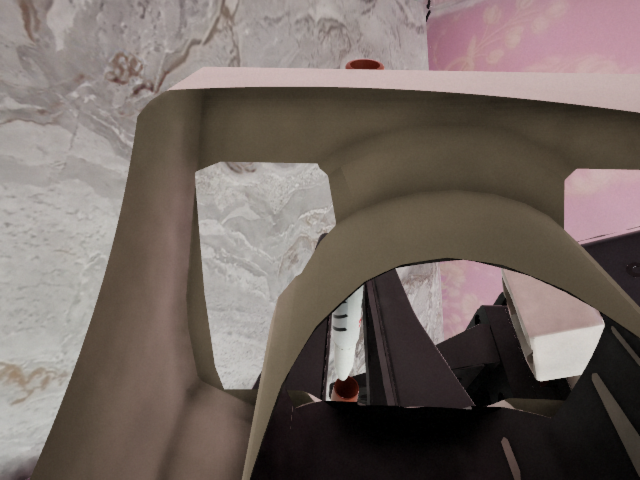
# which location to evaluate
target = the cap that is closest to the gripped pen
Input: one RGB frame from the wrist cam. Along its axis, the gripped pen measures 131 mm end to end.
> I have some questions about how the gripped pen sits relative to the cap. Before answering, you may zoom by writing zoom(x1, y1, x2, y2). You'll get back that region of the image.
zoom(290, 330, 390, 430)
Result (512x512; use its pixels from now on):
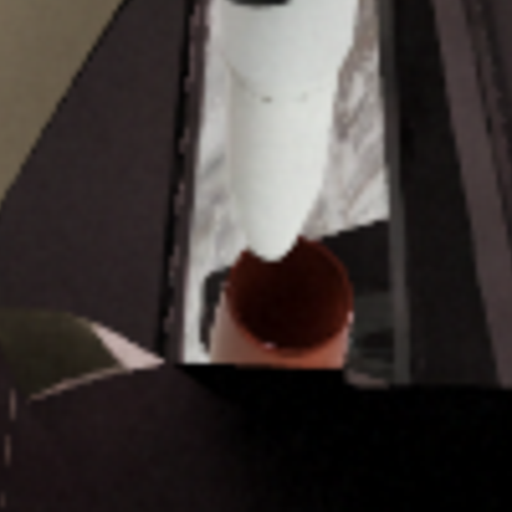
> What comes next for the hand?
Swing the gripped pen's rear end 3.5° right and 5.4° towards the camera, pivoting on its leading end. Move the gripped pen 2 mm right. Then slide it straight in.
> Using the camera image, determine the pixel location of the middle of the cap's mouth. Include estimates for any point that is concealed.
(288, 293)
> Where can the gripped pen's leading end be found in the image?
(268, 254)
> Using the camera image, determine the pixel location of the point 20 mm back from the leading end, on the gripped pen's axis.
(277, 119)
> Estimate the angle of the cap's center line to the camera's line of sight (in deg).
23.2
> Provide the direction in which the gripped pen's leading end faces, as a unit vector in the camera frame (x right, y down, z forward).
[0.00, 0.74, 0.67]
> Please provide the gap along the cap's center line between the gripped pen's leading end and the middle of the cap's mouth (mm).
5
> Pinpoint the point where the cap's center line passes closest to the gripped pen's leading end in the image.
(294, 269)
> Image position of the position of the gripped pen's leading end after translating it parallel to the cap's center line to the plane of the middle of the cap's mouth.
(263, 278)
